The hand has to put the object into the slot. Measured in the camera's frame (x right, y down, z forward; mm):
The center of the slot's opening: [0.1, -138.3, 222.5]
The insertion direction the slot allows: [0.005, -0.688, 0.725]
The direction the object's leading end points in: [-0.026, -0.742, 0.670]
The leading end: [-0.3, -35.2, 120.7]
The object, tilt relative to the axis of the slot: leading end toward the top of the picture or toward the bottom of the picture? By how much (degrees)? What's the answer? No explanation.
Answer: 4° up
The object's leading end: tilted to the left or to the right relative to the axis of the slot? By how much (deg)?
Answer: 2° left
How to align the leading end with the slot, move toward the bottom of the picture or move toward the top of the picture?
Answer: Up
